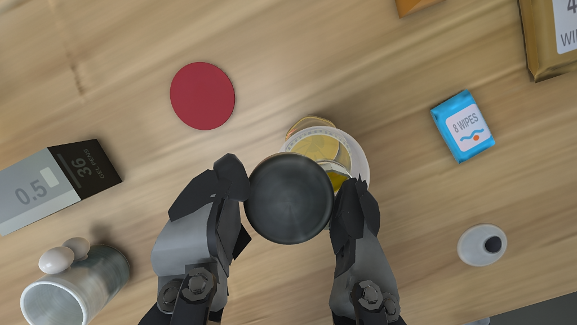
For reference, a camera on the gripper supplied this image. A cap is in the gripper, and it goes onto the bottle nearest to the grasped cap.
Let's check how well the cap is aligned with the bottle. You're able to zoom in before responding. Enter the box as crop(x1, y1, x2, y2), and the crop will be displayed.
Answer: crop(190, 55, 460, 325)
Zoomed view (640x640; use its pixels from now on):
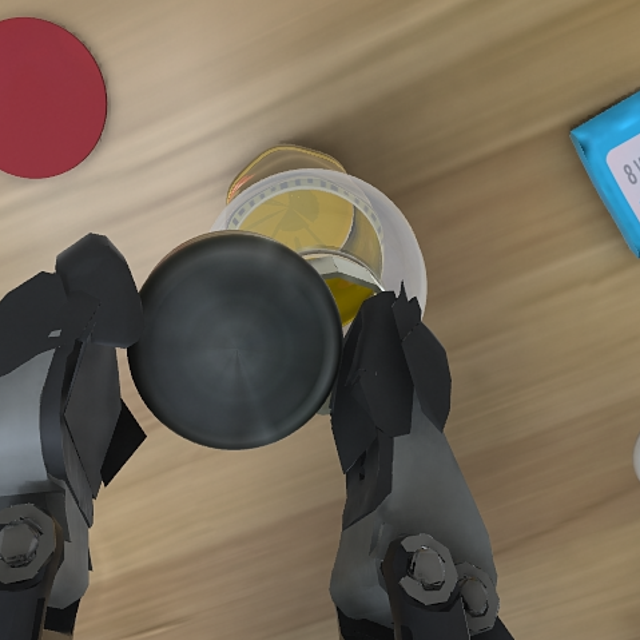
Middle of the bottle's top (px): (329, 345)

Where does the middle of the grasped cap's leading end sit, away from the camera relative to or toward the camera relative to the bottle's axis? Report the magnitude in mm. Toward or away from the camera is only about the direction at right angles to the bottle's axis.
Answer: 10.3 mm toward
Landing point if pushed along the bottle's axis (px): (234, 310)

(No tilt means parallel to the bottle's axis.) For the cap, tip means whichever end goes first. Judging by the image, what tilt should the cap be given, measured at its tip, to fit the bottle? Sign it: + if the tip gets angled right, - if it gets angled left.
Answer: 6.3°

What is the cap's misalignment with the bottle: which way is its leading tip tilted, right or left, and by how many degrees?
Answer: Left, 6.3 degrees
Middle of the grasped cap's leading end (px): (231, 326)
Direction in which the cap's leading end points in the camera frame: [-0.05, -0.09, 1.00]

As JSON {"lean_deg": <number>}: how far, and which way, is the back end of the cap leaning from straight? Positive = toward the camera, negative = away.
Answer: {"lean_deg": 7.6}

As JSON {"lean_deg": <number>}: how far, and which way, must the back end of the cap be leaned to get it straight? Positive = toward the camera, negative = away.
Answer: {"lean_deg": -7.6}
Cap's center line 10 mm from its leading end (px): (234, 336)
